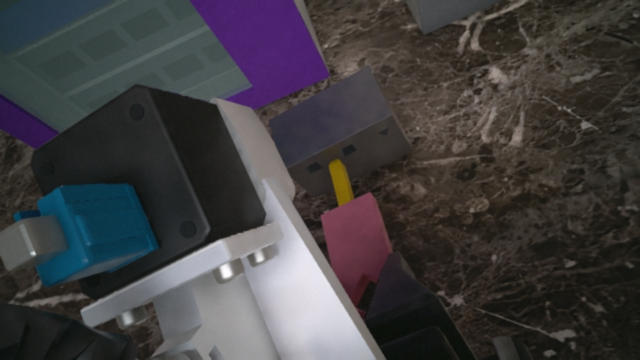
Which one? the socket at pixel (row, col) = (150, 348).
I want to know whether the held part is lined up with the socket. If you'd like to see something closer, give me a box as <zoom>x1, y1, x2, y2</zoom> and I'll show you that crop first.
<zoom>290, 120, 390, 220</zoom>
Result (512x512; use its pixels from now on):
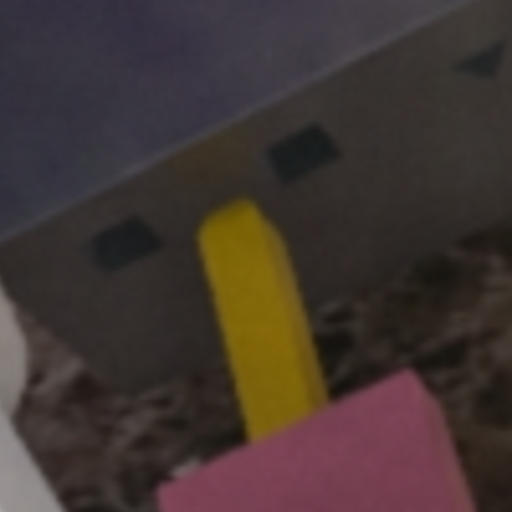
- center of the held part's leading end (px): (235, 217)
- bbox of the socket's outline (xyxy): [251, 122, 344, 187]
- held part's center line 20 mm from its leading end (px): (273, 360)
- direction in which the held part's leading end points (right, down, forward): [-0.17, -0.74, 0.65]
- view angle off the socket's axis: 56°
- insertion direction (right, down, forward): [-0.26, -0.82, 0.52]
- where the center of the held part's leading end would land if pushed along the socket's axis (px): (225, 190)
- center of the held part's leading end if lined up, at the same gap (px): (308, 183)

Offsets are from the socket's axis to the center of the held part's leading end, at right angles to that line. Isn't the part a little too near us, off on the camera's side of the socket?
No

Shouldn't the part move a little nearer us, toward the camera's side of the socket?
Yes

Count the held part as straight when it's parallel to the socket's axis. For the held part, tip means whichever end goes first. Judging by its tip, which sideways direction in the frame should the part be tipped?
Left

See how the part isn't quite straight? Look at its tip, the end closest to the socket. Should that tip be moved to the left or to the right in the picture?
Left

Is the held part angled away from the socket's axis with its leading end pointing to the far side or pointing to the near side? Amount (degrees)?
far side, 9°

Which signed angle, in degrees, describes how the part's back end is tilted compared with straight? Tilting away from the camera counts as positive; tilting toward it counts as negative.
-9°

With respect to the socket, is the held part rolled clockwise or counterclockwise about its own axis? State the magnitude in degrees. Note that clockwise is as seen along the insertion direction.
Can't tell exactly from this view: somewhere between 6° clockwise and 27° counterclockwise. A closer look or another angle would help.

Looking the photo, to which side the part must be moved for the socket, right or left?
Right
